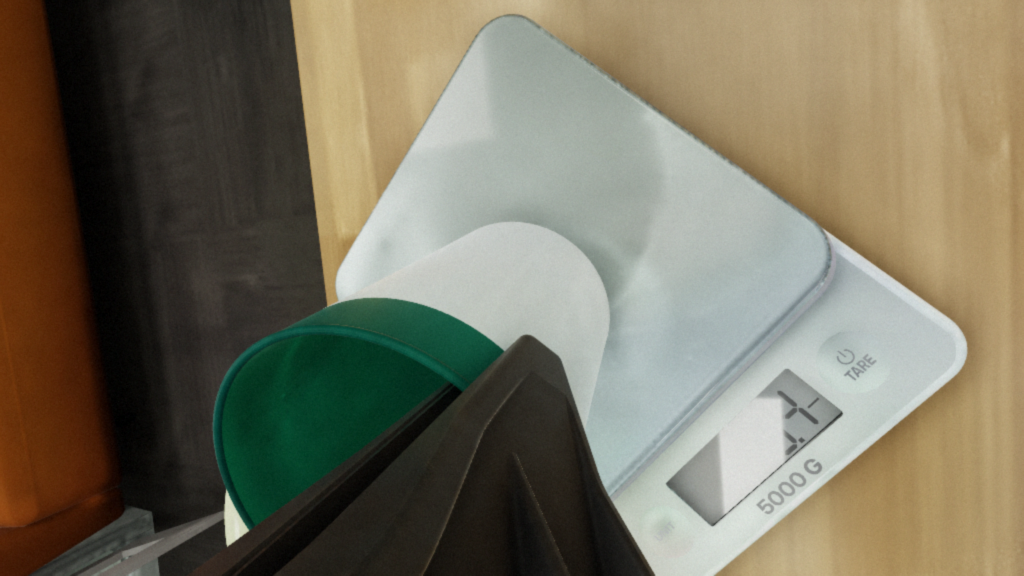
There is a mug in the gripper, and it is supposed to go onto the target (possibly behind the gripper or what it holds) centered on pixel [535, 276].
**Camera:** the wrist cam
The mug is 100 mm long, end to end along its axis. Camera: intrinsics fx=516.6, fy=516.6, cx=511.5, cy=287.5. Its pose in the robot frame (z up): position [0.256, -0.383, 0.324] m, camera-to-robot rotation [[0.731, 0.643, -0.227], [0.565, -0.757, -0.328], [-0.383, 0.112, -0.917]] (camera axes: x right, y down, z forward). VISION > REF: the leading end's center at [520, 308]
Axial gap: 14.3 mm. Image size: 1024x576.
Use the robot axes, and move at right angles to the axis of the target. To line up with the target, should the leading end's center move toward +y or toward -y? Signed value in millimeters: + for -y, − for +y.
-9

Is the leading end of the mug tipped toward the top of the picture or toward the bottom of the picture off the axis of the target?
up

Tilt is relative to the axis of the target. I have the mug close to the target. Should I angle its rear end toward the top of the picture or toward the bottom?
Top

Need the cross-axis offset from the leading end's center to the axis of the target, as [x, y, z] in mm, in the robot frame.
[-6.0, 8.7, 0.0]

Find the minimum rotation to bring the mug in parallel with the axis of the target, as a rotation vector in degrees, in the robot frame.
[-8, -11, 0]

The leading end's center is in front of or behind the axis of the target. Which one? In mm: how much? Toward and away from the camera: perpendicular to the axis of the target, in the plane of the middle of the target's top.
behind, 4 mm

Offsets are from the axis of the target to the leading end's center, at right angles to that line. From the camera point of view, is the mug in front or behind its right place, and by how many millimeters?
Behind, 4 mm

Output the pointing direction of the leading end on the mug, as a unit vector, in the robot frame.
[-0.20, 0.14, -0.97]
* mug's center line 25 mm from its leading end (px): [497, 337]
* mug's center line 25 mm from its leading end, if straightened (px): [491, 320]
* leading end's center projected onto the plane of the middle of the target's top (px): [533, 303]
